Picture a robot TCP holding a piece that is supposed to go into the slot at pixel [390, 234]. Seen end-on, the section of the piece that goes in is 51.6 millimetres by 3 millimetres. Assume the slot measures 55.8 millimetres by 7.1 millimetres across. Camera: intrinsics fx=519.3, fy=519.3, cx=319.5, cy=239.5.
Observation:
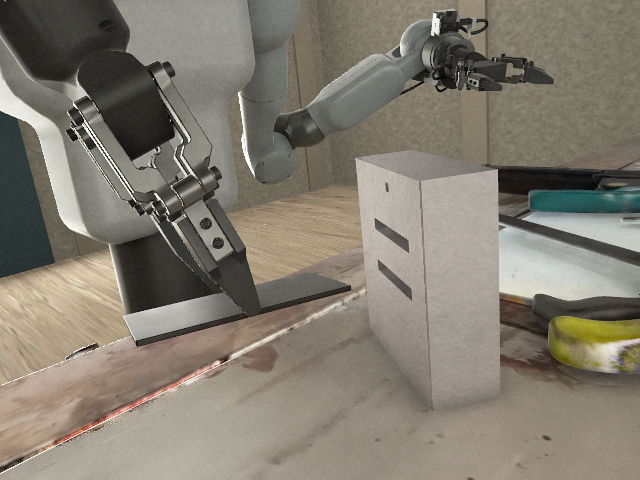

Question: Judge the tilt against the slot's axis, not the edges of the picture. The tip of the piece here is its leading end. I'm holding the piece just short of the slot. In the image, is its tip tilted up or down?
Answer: Up
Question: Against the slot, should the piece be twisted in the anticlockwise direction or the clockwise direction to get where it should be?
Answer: clockwise
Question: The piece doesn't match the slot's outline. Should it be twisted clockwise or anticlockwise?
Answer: clockwise
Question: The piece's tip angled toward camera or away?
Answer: away
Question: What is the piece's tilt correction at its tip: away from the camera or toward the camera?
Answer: The tip needs 15.0° toward the camera.
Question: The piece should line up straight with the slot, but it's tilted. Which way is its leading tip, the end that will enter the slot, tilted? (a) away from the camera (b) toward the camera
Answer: a
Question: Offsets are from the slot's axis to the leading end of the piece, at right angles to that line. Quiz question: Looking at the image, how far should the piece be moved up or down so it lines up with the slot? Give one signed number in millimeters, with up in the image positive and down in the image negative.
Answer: +20 mm
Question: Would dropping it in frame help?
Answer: No
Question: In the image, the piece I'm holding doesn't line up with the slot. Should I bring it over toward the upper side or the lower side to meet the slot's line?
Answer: upper
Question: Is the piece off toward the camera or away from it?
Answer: away
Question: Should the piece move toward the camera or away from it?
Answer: toward
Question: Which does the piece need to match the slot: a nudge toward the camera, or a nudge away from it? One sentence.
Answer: It needs a nudge toward the camera.
